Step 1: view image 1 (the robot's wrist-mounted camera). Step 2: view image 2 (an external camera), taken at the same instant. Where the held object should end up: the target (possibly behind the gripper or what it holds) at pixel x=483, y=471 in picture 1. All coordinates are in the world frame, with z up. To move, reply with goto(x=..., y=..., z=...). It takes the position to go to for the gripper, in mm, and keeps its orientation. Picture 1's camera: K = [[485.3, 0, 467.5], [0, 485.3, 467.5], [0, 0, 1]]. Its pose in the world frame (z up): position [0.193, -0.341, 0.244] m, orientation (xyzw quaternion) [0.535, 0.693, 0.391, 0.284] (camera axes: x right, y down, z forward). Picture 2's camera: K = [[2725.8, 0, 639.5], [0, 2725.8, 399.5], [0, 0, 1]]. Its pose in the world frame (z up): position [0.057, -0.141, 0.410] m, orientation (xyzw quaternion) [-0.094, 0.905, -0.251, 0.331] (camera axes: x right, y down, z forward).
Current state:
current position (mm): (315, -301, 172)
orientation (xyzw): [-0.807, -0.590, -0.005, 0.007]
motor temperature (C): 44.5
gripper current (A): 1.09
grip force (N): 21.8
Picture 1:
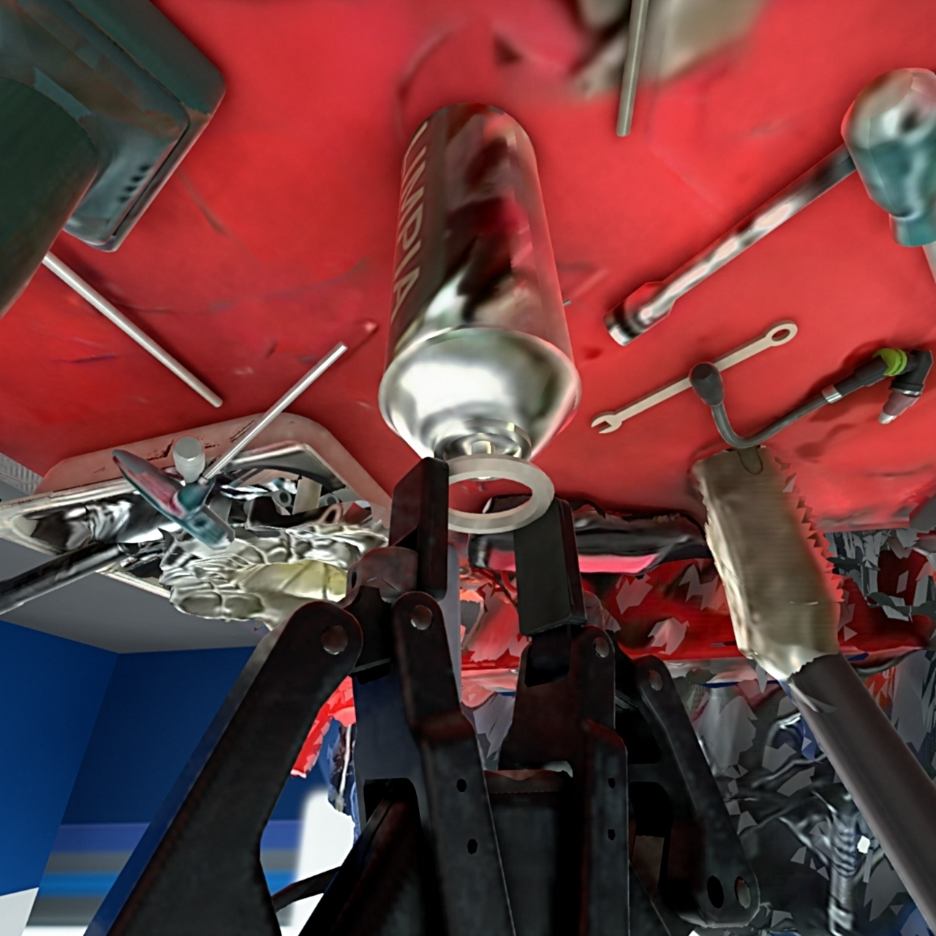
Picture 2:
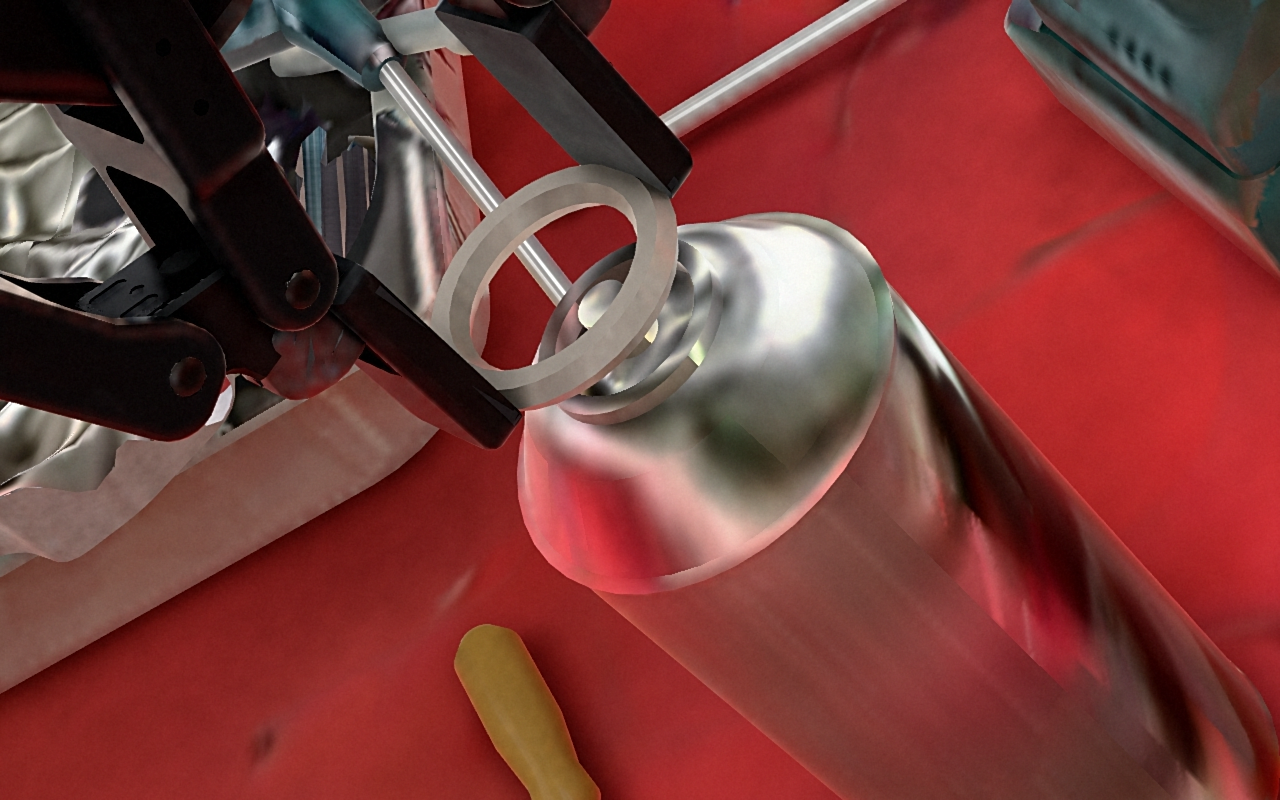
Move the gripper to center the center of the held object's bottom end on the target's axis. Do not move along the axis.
goto(x=311, y=-302, z=172)
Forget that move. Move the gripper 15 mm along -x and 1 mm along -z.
goto(x=300, y=-301, z=171)
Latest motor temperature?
44.5 C
